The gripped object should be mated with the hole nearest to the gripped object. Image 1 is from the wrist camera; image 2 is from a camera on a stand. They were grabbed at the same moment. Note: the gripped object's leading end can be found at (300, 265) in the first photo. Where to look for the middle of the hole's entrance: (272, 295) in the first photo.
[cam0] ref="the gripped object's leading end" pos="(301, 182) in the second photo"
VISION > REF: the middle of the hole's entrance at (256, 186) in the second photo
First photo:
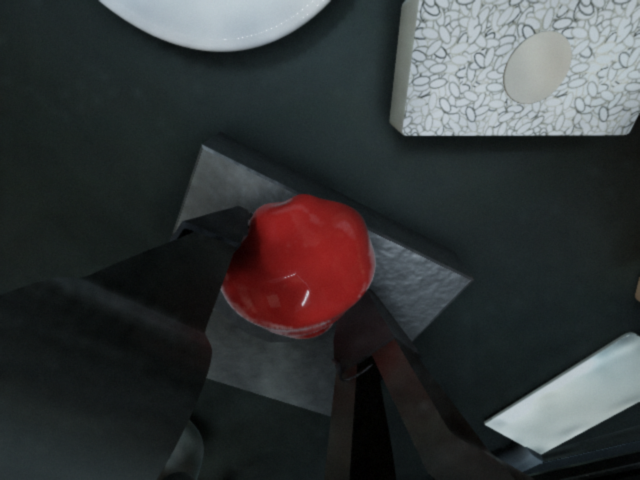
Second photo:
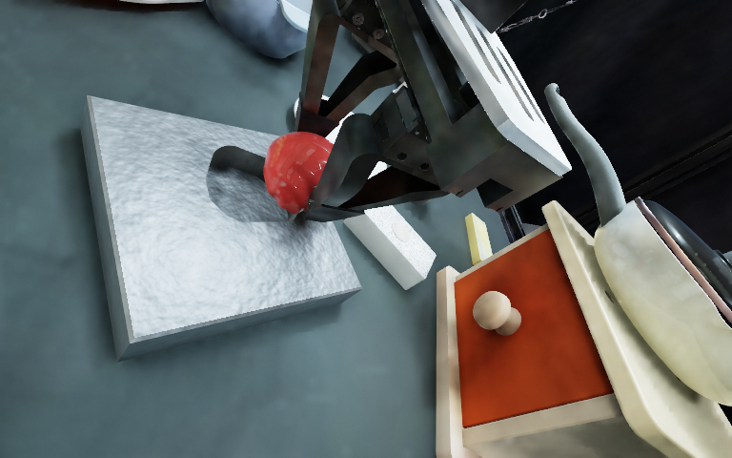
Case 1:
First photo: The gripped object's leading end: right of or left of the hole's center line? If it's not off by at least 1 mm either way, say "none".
right

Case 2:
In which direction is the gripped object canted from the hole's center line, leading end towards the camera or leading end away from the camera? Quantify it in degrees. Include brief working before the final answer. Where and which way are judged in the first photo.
Leading end at (300, 265)
20 mm back along its center line: (303, 302)
If it were straight, that would be at (296, 303)
The difference has a component of 1.8 px towards the camera
At about 2.53 px/mm, that's 1.8 / 2.53 = 0.7 mm
Its back end leans asin(0.7 / 20) = 2° that way, so its leading end points away from the camera
Answer: 2° away

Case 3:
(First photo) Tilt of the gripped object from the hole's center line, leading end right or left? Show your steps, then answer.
Leading end at (300, 265)
20 mm back along its center line: (303, 302)
If it were straight, that would be at (296, 303)
The difference has a component of 6.7 px right
At about 3.32 px/mm, that's 6.7 / 3.32 = 2.0 mm
Its back end leans asin(2.0 / 20) = 6° that way, so its leading end points left
Answer: left

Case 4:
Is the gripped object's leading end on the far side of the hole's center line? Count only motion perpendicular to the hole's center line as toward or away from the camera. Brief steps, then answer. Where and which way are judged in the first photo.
The first photo: leading end at (300, 265), hole at (272, 295)
The second photo: leading end at (301, 182), hole at (256, 186)
Let g be the gap along the axis, d the offset away from the first photo's camera, and s the offset to the right in the first photo
s ≈ 8.5 mm
In the first photo it looks -12.2 mm out along the axis: 0.66 g + 0.75 d - 0.04 s = -12.2
In the second photo it looks 17.1 mm out along the axis: 0.74 g - 0.59 d - 0.34 s = 17.1
Solving: g = 8.5 mm, d = -23.3 mm
Answer: no
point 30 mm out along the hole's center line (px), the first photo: (260, 355)
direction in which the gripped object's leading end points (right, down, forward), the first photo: [-0.10, -0.49, 0.87]
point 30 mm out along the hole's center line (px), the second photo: (282, 150)
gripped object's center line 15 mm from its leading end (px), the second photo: (317, 168)
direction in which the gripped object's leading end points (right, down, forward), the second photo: [-0.70, 0.45, 0.56]
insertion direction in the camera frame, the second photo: [-0.63, 0.52, 0.58]
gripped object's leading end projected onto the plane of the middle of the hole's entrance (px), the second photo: (294, 191)
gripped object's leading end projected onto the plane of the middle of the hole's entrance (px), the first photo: (301, 252)

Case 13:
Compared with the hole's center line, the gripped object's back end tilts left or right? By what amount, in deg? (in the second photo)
6° right
